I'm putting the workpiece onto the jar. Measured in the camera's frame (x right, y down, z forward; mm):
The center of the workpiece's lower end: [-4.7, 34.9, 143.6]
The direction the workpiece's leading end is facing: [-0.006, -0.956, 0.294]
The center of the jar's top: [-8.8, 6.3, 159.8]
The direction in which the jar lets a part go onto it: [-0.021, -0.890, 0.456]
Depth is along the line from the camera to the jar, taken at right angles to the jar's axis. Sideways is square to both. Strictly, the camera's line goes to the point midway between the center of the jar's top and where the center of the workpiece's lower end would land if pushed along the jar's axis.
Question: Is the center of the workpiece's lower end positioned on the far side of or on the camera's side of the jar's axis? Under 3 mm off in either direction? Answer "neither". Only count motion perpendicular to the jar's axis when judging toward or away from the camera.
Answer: neither
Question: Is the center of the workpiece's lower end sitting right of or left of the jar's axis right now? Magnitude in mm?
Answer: Right, 3 mm
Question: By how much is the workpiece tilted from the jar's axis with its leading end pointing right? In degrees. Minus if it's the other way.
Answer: 0
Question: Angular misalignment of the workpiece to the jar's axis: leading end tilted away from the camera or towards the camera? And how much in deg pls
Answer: Towards, 10°
